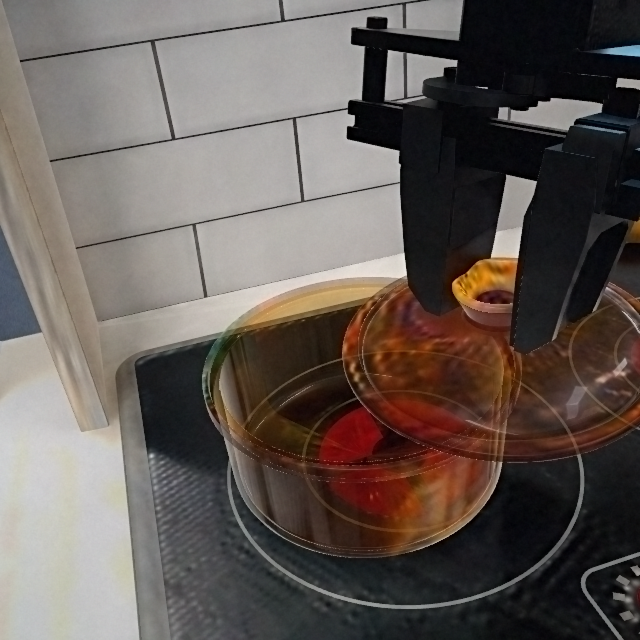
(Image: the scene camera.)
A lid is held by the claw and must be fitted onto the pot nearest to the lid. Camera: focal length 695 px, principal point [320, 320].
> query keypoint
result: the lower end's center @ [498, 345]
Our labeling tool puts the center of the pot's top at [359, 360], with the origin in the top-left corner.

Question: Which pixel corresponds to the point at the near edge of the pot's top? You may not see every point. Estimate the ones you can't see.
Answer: [344, 471]
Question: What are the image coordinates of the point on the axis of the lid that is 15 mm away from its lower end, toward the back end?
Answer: [499, 299]
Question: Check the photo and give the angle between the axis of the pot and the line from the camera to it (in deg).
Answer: 53°
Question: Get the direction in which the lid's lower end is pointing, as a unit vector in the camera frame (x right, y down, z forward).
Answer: [0.12, 0.81, 0.58]
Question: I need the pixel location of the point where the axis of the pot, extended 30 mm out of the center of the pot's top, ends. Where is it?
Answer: [352, 266]
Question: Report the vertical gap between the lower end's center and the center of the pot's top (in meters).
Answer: 0.0055 m
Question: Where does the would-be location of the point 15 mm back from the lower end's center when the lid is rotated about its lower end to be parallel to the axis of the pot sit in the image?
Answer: [501, 298]
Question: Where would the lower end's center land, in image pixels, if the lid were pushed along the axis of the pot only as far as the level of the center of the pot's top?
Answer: [497, 362]
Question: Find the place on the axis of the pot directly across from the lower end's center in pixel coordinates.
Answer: [357, 344]
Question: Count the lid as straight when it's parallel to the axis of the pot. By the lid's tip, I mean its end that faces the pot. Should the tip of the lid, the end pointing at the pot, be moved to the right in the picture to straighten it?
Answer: No
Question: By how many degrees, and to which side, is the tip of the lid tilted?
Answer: 2° to the right
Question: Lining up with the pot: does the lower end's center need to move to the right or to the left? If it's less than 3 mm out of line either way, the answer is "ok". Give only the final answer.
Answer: left
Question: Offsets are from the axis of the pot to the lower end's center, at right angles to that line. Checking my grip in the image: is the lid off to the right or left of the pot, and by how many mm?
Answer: Right, 37.7 mm
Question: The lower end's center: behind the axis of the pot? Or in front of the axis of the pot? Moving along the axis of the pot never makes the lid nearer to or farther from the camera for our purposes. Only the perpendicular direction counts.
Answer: in front
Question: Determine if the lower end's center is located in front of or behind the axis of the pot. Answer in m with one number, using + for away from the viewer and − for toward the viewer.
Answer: -0.0010
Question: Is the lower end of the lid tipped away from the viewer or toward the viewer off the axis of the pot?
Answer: away
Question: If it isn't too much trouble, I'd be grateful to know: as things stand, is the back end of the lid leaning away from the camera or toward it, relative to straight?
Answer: Toward
